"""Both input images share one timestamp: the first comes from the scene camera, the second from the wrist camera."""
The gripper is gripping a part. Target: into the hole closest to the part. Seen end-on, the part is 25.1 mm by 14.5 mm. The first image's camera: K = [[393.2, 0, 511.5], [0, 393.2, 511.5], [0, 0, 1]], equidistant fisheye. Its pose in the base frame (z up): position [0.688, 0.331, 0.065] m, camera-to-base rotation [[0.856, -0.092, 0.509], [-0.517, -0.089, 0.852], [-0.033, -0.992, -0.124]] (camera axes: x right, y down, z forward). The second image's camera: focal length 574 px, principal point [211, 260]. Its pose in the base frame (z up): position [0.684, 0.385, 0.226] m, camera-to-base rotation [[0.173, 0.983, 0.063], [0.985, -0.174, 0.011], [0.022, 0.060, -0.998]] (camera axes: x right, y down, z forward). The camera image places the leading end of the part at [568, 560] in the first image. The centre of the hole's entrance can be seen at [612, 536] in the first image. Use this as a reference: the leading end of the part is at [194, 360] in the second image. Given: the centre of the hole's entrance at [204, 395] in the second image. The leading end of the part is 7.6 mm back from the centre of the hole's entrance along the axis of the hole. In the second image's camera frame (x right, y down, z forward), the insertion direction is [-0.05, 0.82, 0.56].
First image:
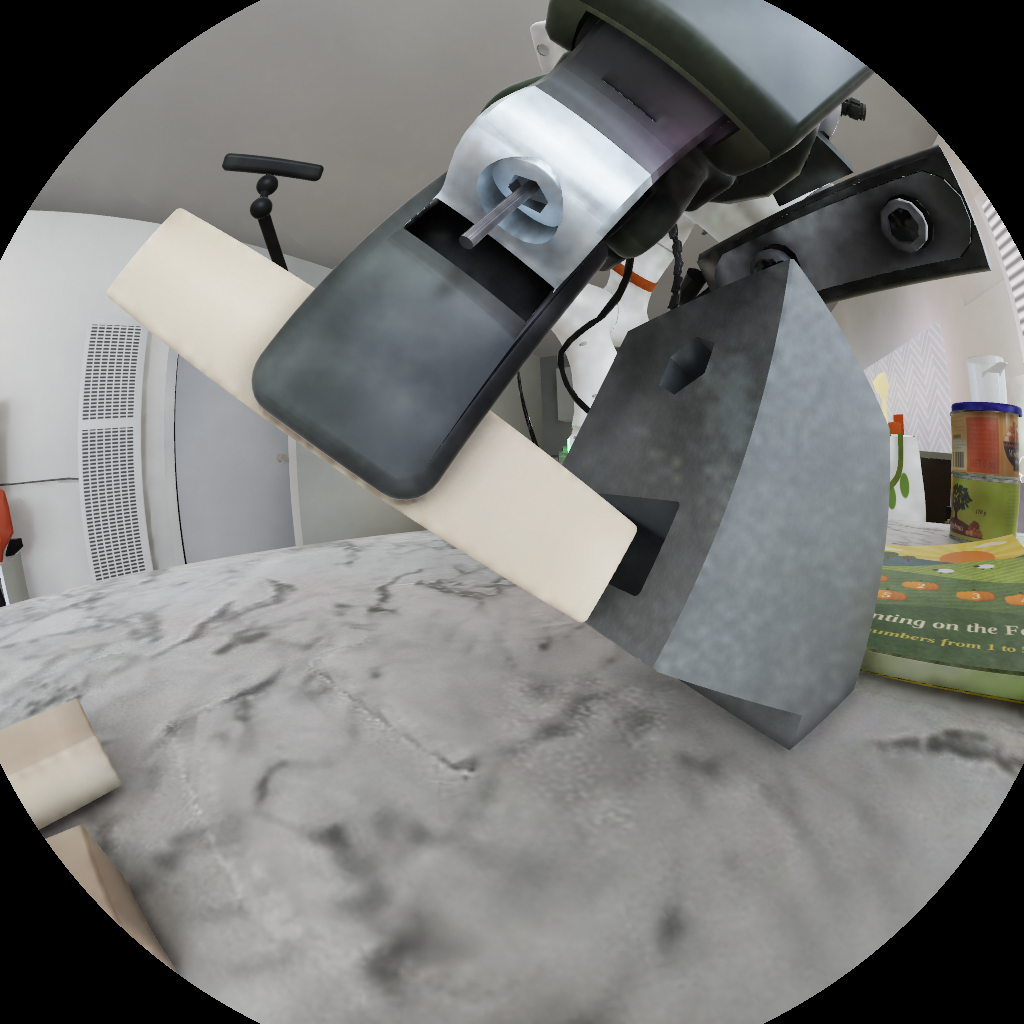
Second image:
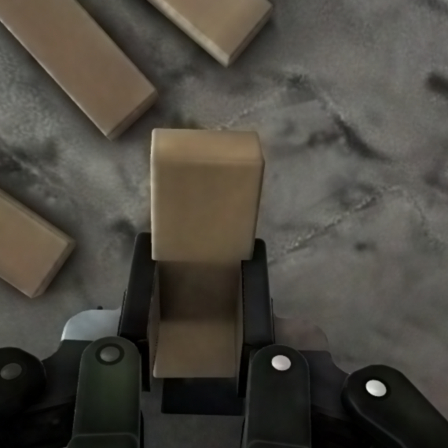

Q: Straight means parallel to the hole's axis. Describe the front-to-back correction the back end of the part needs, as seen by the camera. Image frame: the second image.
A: Leaning away from the camera

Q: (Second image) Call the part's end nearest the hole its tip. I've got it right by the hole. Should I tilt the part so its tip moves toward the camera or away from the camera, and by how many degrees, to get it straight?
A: Tip toward the camera, 6°
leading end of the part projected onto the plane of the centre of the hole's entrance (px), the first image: [604, 579]

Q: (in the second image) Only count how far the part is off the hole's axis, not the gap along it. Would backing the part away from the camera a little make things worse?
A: Yes

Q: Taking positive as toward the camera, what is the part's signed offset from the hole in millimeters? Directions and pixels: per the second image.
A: -7.2 mm
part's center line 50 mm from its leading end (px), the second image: [202, 232]
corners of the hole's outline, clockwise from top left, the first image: [593, 492], [681, 501], [637, 597], [559, 560]
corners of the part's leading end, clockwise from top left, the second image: [154, 342], [232, 342], [236, 378], [153, 379]
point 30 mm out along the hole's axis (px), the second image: [209, 320]

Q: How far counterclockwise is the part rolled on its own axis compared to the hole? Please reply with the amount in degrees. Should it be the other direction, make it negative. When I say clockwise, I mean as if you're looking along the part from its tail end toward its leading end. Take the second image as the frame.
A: +3

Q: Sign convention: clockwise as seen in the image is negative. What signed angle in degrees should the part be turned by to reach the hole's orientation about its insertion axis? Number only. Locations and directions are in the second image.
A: -3
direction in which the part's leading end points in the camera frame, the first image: [0.78, 0.54, 0.32]

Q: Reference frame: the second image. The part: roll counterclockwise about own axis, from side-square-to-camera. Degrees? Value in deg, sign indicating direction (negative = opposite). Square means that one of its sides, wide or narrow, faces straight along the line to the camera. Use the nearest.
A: +4
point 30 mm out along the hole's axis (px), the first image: [459, 447]
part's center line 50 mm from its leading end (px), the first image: [284, 365]

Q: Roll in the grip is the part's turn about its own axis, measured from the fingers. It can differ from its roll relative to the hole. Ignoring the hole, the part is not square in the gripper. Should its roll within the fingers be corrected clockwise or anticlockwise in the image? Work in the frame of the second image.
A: Clockwise

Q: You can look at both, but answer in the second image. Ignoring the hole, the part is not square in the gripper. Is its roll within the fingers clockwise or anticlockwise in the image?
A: Anticlockwise
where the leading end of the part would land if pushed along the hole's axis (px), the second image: [193, 377]
